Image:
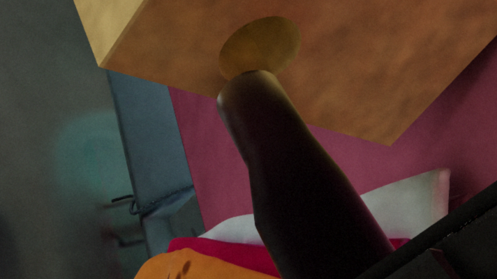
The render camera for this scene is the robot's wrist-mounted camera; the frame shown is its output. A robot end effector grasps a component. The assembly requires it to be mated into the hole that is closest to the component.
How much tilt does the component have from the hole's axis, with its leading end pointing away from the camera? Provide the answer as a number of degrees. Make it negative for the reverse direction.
5
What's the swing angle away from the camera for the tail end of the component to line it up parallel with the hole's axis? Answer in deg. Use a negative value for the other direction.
5
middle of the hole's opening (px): [260, 51]
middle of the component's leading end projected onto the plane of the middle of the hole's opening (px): [232, 66]
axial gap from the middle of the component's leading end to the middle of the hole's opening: 11.3 mm
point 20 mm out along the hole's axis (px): [289, 102]
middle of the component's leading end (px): [247, 95]
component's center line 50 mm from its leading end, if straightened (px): [327, 247]
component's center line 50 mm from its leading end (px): [324, 239]
